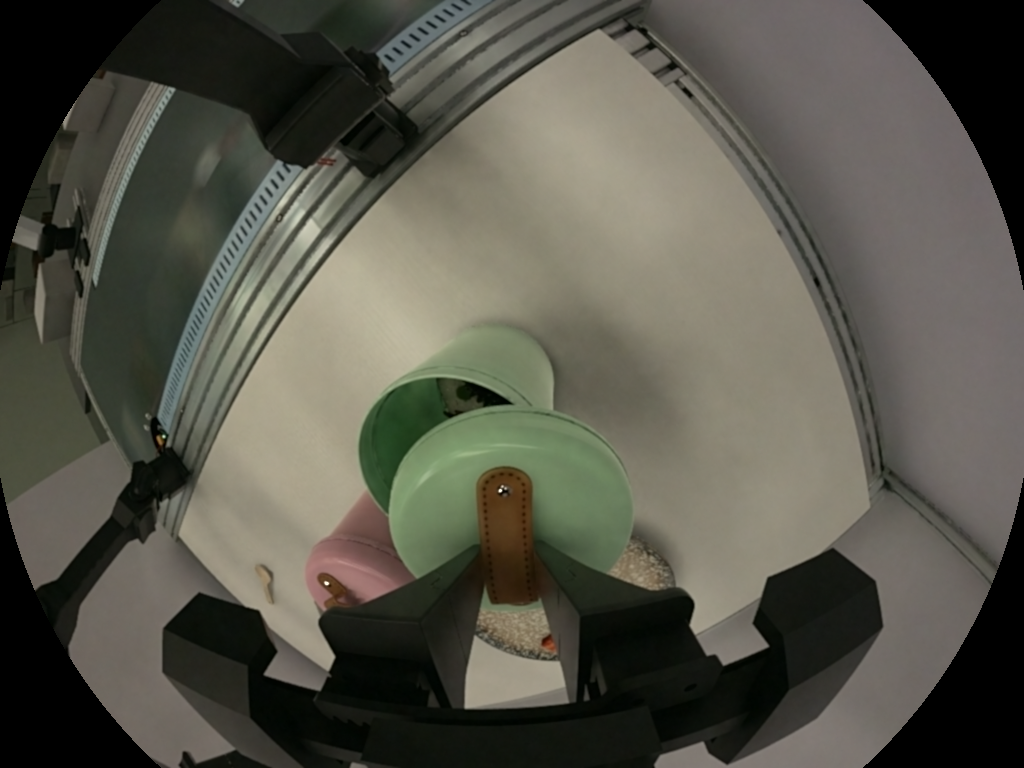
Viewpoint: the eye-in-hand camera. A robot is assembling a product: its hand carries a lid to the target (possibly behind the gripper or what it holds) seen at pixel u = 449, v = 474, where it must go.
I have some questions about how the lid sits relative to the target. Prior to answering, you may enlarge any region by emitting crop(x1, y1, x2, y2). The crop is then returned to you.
crop(260, 218, 810, 768)
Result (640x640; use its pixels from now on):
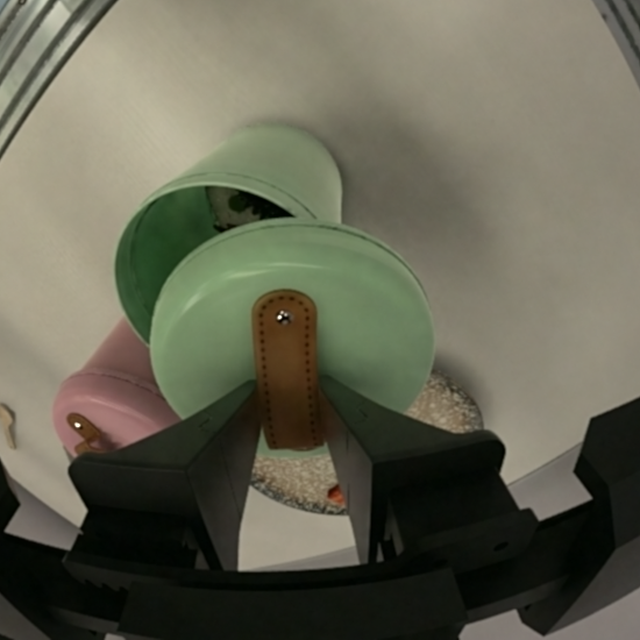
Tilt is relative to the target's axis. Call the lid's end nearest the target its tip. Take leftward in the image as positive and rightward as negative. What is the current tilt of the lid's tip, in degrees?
8°
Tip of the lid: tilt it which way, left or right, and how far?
8° to the right
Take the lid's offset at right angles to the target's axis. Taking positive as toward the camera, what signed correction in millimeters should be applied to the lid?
+2 mm
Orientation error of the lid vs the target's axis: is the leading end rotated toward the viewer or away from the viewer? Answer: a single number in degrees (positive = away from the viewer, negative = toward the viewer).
0
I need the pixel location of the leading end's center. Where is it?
(292, 345)
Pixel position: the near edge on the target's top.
(248, 187)
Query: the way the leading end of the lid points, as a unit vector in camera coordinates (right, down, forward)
[-0.03, -0.33, 0.94]
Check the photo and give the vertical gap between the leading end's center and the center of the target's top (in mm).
14 mm
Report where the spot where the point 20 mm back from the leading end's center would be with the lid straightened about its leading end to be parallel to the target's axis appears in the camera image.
(287, 378)
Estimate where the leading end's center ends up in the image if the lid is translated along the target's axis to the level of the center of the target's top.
(295, 326)
